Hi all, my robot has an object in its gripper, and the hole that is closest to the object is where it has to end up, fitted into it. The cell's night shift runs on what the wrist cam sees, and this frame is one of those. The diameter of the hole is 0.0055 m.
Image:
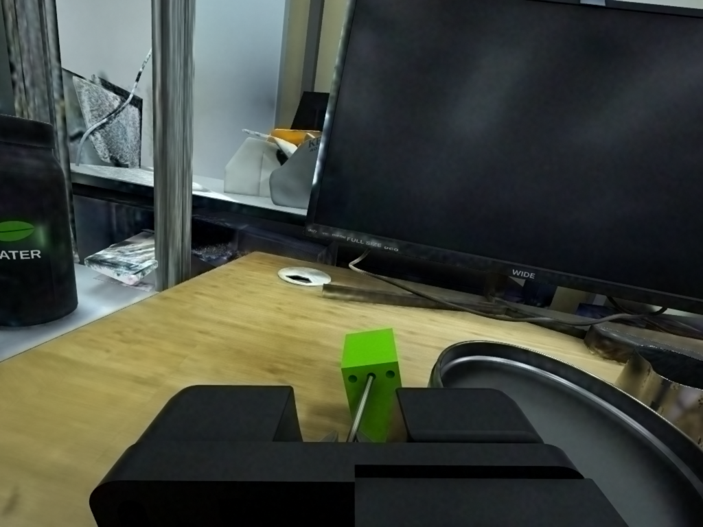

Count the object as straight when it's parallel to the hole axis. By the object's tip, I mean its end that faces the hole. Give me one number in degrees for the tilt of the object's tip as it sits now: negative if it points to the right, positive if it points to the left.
-16°
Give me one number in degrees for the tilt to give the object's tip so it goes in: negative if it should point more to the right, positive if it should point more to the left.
+16°
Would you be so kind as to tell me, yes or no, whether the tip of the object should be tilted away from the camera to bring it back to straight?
Yes
